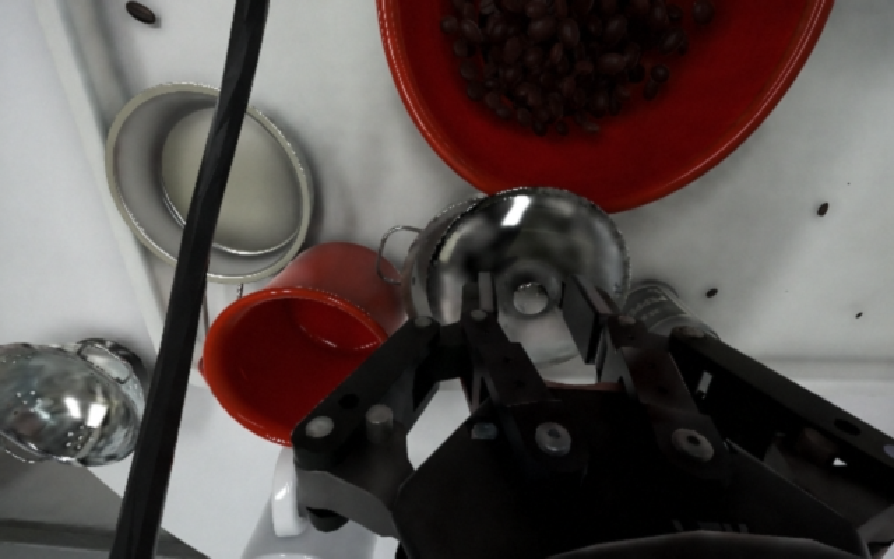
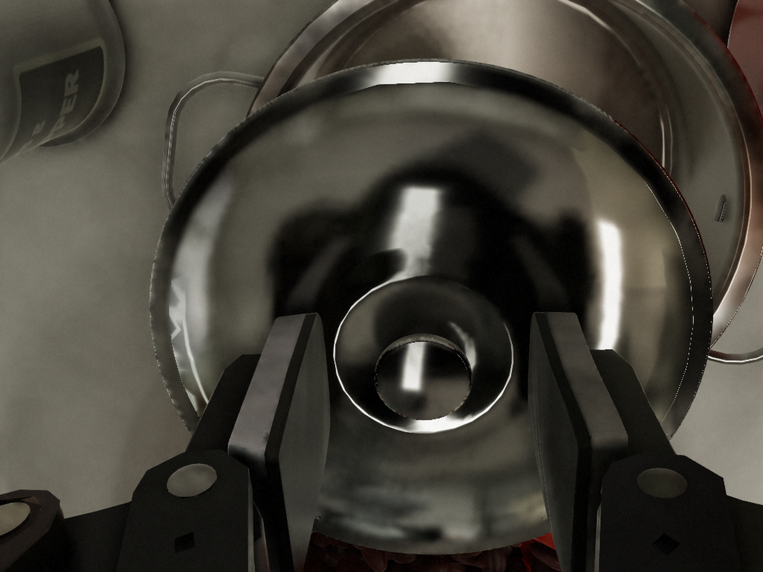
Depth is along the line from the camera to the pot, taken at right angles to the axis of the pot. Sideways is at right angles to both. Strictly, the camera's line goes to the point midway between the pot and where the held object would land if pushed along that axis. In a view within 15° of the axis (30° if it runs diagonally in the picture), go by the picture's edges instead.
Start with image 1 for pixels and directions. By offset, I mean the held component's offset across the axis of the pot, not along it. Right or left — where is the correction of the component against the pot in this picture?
Left

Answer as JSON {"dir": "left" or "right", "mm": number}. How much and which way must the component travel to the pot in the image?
{"dir": "left", "mm": 15.1}

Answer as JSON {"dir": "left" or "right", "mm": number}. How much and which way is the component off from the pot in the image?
{"dir": "right", "mm": 15.1}

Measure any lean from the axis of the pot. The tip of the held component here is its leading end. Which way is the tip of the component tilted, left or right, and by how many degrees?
Right, 2 degrees

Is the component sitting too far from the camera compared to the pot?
No

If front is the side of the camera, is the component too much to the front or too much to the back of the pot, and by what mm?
Too much to the front, 6.0 mm.
